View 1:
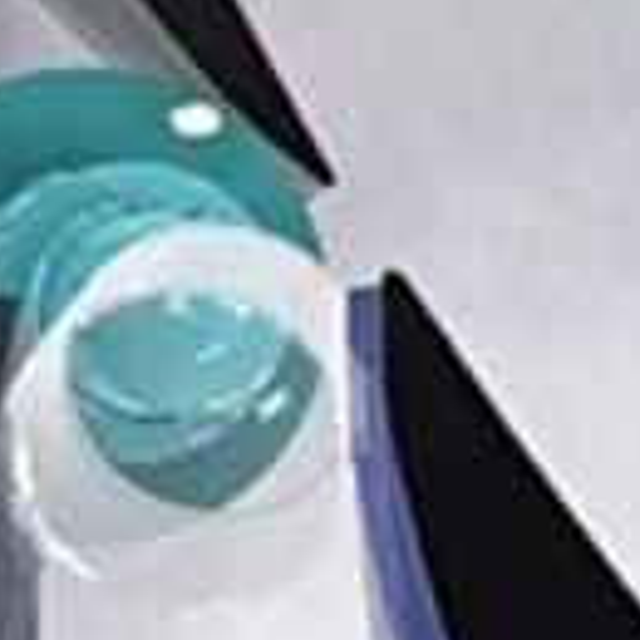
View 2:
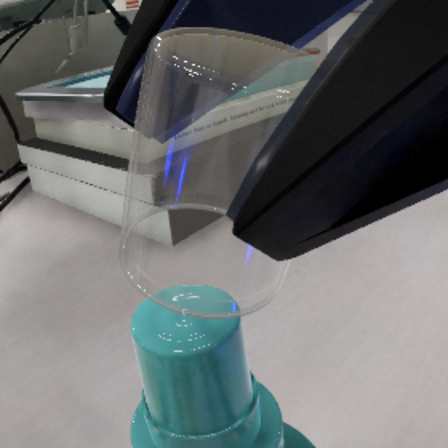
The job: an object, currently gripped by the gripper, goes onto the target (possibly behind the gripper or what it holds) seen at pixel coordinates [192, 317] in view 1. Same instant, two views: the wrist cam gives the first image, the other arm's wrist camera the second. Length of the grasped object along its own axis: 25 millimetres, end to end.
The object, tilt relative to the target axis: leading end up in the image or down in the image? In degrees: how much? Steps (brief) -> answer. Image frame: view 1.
Leading end at x=214, y=374
20 mm back along its center line: x=186, y=438
If it were straight, that would be at x=286, y=393
The difference has a component of 46.7 px down in the image
At about 17.26 px/mm, that's 46.7 / 17.26 = 2.7 mm
Its rear end leans asin(2.7 / 20) = 8° that way, so its leading end points up in the image
=> up, 8 deg
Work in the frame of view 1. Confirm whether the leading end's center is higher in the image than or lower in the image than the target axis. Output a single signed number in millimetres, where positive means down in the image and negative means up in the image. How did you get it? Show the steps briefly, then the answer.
Leading end at x=214, y=374, target at x=192, y=317
Gap along the axis ≈ 7.4 mm
Pushed straight on, it lands at x=192, y=368
Its miss has a component of 51.1 px down in the image
Scale that way ≈ 13.93 px/mm
Offset = 51.1 / 13.93 = 3.7 mm
=> 3.7
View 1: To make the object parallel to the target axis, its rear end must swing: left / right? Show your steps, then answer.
Leading end at x=214, y=374
20 mm back along its center line: x=186, y=438
If it were straight, that would be at x=286, y=393
The difference has a component of 95.8 px left
At about 17.61 px/mm, that's 95.8 / 17.61 = 5.4 mm
Its rear end leans asin(5.4 / 20) = 16° that way, so its leading end points right
=> right
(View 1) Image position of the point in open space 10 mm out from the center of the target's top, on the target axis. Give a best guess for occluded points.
x=221, y=321
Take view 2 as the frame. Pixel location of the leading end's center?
x=203, y=255
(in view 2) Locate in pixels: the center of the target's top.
x=184, y=314
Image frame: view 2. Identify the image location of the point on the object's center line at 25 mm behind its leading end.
x=252, y=55
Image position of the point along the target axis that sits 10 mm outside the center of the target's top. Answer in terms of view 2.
x=174, y=247
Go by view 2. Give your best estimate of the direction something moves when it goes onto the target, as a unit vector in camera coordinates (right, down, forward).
[0.02, 0.83, 0.55]
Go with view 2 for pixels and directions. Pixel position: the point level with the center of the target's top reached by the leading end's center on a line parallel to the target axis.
x=208, y=303
